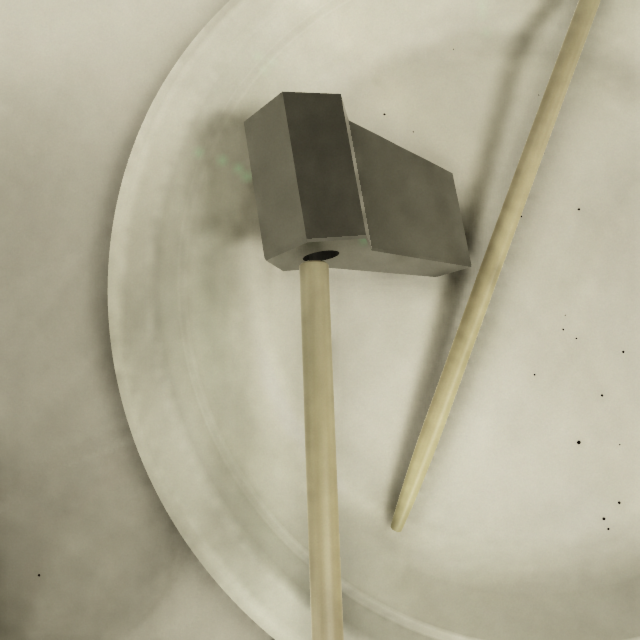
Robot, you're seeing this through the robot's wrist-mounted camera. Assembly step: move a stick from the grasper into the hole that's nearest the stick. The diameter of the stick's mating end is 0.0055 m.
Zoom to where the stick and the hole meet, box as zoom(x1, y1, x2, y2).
zoom(220, 180, 400, 360)
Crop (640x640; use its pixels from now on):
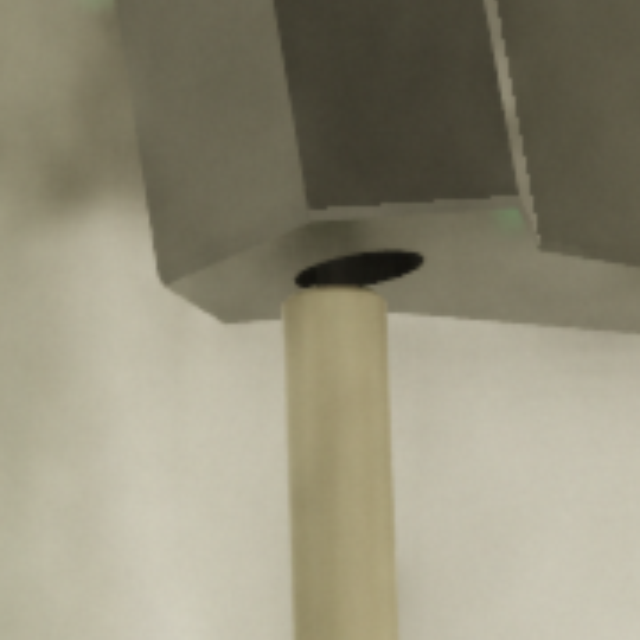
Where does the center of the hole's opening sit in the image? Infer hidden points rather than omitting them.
(359, 270)
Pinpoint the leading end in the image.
(333, 295)
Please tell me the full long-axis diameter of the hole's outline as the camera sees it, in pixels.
132 px
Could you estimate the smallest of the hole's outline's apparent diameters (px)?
33 px
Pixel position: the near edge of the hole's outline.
(357, 253)
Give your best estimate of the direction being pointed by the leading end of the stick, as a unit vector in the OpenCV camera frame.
[-0.04, -0.99, 0.11]
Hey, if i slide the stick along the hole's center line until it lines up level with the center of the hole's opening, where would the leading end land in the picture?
(326, 252)
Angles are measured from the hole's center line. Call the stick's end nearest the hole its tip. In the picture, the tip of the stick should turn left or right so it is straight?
left
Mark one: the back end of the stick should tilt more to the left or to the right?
right
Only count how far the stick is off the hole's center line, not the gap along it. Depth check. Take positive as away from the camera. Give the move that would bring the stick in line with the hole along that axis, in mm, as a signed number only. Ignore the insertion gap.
+5.0
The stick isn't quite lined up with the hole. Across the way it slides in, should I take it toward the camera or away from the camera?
away
